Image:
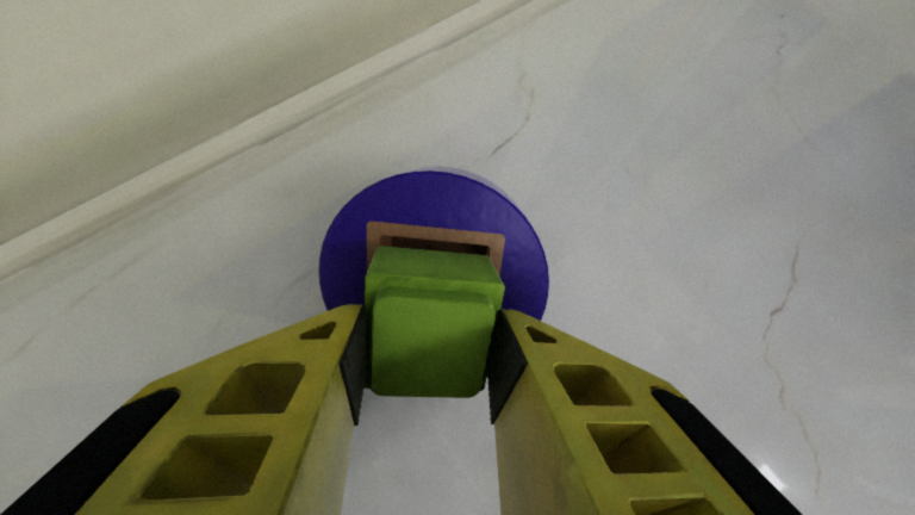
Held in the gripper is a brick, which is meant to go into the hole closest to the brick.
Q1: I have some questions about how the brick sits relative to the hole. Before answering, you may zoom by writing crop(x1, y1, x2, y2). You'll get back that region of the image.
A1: crop(340, 180, 540, 380)
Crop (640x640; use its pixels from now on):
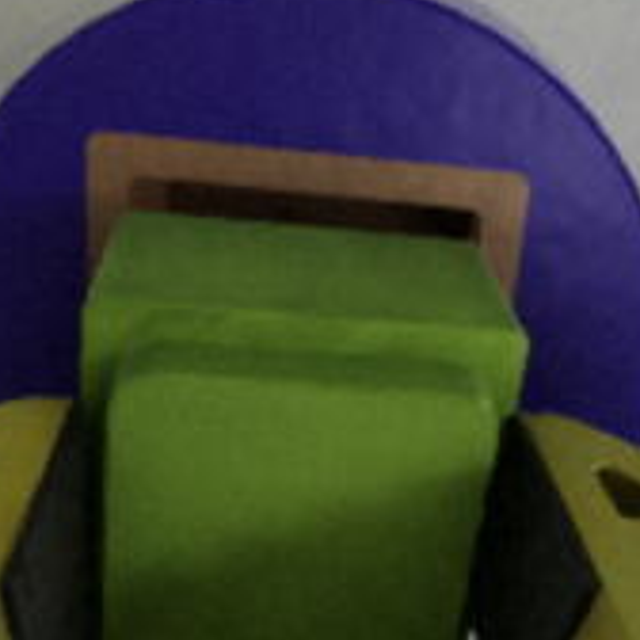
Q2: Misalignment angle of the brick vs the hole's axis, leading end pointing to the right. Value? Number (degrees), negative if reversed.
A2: -9
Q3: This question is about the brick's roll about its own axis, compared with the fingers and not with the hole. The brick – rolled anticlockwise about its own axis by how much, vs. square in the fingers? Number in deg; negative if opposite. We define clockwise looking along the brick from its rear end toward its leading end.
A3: -1
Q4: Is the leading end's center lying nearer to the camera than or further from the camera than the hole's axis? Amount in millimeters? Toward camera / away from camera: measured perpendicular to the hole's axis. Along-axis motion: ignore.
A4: 0.2 mm further
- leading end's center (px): [286, 384]
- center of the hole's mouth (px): [294, 353]
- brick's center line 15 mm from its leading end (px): [289, 476]
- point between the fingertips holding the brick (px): [291, 402]
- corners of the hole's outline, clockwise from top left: [127, 174], [483, 210], [444, 513], [127, 479]
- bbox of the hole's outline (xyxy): [127, 174, 483, 513]
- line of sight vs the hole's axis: 27°
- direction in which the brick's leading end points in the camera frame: [-0.10, -0.36, 0.93]
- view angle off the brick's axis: 29°
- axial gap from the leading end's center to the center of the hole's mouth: 6.1 mm
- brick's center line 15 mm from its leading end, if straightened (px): [258, 474]
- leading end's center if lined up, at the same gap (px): [285, 382]
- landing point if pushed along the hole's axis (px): [295, 355]
